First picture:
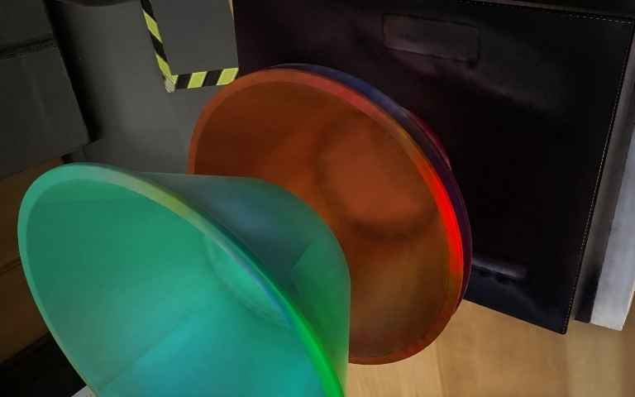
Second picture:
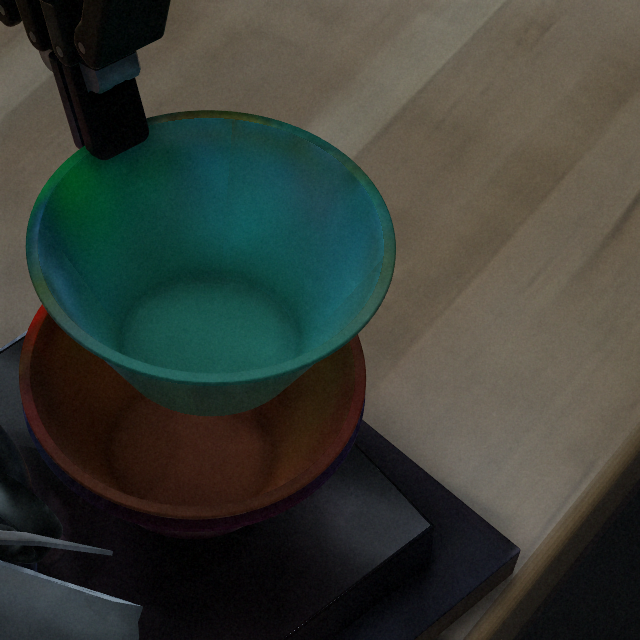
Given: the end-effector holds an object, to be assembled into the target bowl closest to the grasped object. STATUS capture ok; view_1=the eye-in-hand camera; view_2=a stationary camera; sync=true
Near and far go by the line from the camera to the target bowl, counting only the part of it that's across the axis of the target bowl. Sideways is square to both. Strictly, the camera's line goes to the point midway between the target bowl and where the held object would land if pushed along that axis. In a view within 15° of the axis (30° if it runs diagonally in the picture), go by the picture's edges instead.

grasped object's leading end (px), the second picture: [209, 347]
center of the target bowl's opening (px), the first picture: [305, 230]
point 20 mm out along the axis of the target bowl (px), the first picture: [272, 257]
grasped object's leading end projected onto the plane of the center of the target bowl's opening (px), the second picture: [208, 371]
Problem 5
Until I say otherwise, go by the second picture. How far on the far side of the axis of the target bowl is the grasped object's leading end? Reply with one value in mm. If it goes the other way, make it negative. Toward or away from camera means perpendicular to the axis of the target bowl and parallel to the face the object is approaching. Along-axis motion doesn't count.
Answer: -0.4
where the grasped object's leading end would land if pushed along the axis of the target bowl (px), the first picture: [297, 236]
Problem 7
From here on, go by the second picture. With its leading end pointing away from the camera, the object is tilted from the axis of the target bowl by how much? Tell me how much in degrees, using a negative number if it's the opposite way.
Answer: -3
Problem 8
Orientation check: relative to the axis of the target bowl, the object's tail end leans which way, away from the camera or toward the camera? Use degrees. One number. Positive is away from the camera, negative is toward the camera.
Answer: 3
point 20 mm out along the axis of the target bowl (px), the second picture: [194, 335]
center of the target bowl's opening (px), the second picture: [193, 370]
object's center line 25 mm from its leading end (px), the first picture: [231, 295]
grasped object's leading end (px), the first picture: [274, 254]
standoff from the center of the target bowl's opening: 14.2 mm
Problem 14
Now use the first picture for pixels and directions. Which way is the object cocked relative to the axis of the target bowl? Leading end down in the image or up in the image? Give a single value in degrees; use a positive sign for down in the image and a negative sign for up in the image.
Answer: -3
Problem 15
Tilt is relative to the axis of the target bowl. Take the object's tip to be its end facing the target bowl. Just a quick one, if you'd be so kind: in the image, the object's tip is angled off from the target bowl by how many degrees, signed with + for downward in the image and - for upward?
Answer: -3°
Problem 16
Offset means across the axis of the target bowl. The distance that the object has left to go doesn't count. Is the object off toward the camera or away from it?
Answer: away
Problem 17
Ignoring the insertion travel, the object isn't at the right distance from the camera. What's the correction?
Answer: Bring it closer to the camera.
